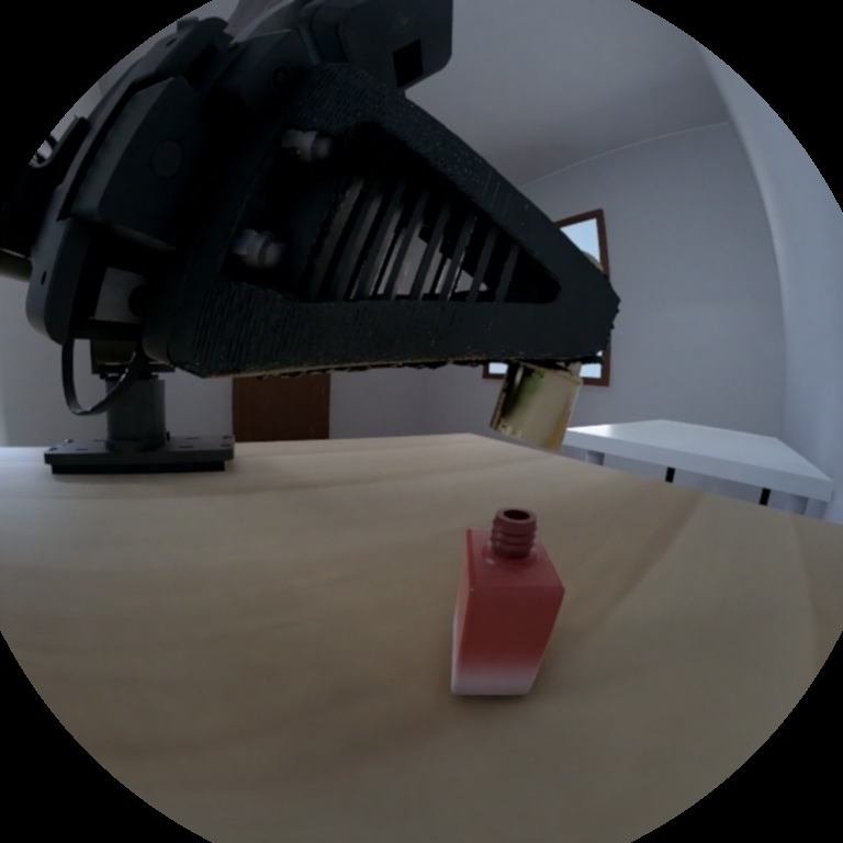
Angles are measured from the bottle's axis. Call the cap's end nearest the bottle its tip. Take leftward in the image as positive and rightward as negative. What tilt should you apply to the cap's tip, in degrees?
-13.1°

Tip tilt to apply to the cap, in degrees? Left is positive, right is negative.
-13.1°
